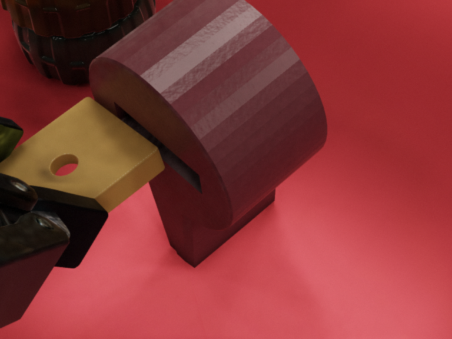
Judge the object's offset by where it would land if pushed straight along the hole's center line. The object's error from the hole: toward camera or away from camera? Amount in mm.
Away from camera, 10.4 mm.
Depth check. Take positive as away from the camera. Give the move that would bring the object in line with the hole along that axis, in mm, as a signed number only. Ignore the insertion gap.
-10.4
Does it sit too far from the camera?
Yes.
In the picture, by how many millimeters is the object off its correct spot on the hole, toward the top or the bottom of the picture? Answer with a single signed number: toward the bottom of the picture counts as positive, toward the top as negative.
-10.4 mm
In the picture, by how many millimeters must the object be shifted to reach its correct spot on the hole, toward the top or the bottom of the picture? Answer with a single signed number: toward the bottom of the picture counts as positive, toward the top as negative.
+10.4 mm
